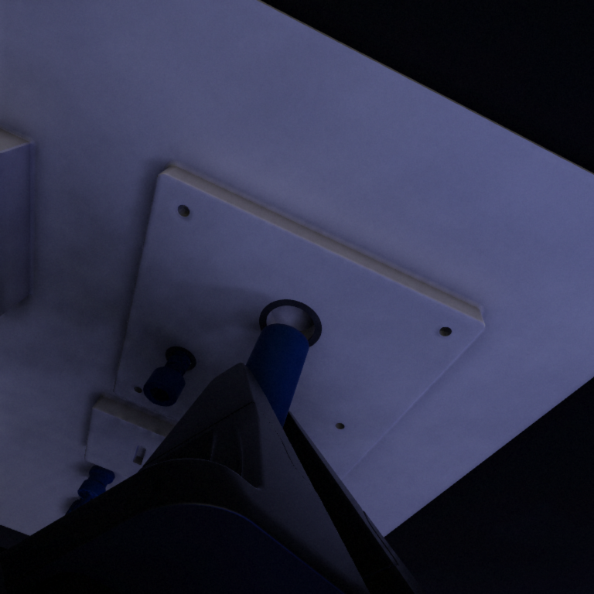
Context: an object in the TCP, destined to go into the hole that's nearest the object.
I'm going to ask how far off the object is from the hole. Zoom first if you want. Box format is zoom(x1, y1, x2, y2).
zoom(200, 250, 380, 430)
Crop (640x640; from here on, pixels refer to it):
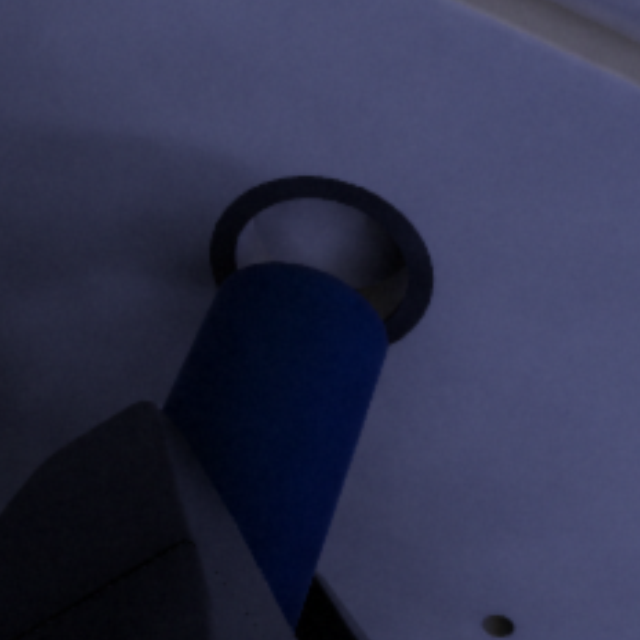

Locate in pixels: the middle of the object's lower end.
(301, 323)

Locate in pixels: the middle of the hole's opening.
(320, 270)

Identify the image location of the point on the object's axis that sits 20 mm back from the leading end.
(229, 504)

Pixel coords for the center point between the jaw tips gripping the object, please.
(204, 519)

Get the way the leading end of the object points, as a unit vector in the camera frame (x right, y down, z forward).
[0.26, -0.64, 0.72]

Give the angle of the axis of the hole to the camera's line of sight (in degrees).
39°

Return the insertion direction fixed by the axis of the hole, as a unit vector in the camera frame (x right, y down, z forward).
[0.17, -0.55, 0.82]

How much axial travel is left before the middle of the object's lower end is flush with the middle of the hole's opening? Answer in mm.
11.8 mm

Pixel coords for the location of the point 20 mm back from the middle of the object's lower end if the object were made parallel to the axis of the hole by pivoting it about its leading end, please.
(251, 487)

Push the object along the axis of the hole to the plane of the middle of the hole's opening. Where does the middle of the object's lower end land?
(326, 245)

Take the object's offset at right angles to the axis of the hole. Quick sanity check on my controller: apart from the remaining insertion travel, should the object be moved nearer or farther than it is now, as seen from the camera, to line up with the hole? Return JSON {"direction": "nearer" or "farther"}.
{"direction": "farther"}

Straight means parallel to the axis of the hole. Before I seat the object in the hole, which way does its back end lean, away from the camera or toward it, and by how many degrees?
Away from the camera, by 8 degrees.

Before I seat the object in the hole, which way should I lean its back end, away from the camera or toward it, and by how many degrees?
Toward the camera, by 8 degrees.

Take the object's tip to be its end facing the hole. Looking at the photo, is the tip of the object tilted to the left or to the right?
To the right.

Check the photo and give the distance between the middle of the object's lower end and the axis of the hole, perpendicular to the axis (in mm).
3.2 mm
